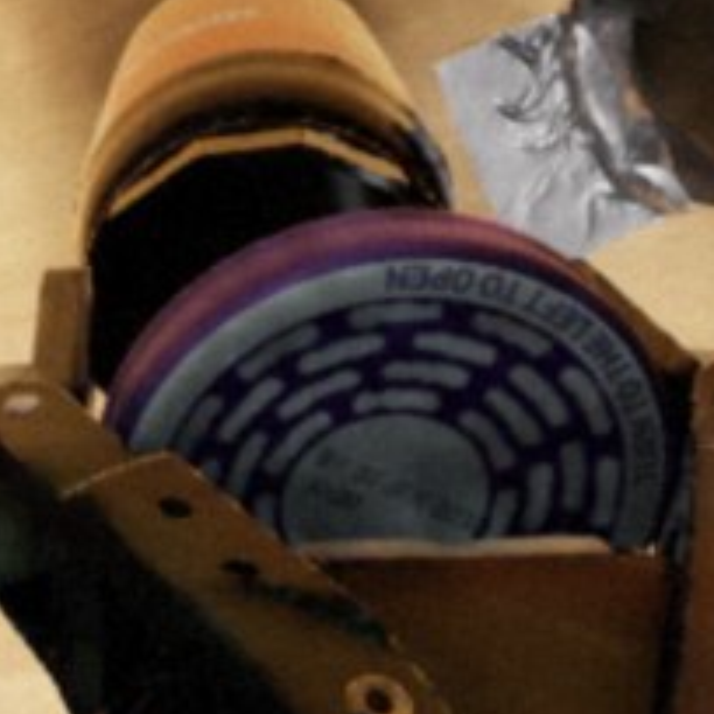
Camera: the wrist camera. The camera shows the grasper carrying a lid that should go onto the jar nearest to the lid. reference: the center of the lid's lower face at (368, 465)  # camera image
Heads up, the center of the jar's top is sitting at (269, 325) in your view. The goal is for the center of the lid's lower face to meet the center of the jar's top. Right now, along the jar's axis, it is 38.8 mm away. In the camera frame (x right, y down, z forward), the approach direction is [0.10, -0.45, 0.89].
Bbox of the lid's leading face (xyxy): [94, 207, 647, 673]
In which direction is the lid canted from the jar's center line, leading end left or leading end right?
Left
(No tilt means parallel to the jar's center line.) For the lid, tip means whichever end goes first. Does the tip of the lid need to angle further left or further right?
Further right
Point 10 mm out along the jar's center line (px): (272, 356)
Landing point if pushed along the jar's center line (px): (336, 317)
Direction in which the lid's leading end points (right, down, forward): [-0.01, -0.41, 0.91]
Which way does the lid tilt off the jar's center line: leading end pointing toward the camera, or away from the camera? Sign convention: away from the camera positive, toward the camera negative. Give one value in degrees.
1
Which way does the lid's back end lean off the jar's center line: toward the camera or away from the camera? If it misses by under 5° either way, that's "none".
none
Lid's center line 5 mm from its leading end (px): (378, 490)
